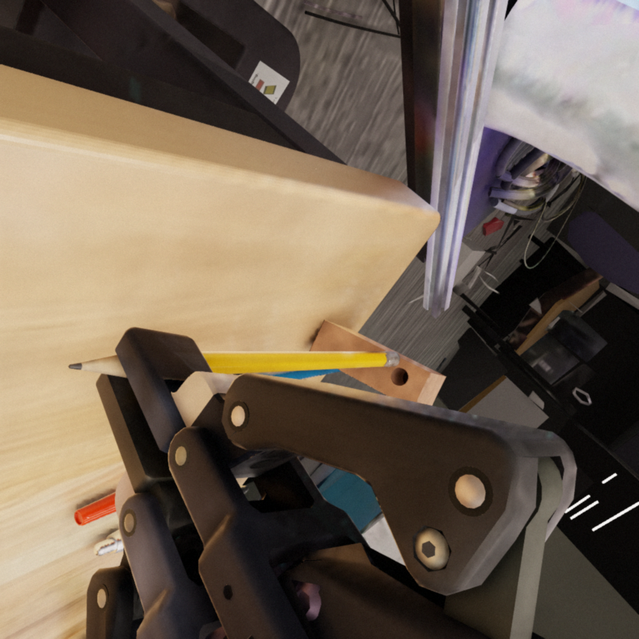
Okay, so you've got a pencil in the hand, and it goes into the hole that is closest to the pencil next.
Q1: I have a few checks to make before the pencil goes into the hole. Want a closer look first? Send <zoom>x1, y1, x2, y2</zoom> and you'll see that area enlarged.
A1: <zoom>350, 310, 450, 410</zoom>
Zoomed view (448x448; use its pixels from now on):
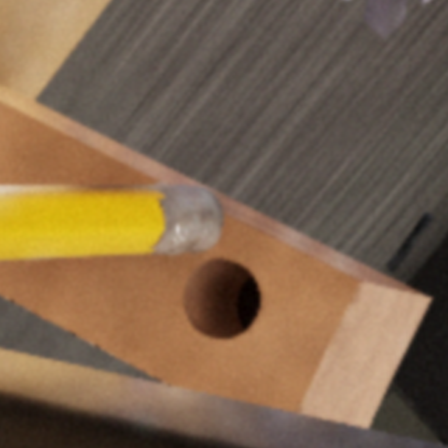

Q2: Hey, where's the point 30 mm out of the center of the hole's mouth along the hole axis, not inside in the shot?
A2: (153, 287)

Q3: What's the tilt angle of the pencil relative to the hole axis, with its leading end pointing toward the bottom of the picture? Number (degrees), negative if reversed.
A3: -4.1

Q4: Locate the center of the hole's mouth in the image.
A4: (221, 298)

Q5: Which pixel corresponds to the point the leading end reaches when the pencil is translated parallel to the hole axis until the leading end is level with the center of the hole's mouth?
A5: (218, 225)

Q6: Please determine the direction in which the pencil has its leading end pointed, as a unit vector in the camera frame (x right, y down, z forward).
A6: [0.55, 0.05, 0.83]

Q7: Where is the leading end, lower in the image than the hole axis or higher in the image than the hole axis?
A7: Higher

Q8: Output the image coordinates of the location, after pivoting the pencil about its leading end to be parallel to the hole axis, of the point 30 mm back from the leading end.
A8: (118, 199)

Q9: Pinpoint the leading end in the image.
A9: (193, 219)

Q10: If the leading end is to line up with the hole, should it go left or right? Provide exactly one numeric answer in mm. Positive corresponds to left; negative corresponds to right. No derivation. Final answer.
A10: -0.2
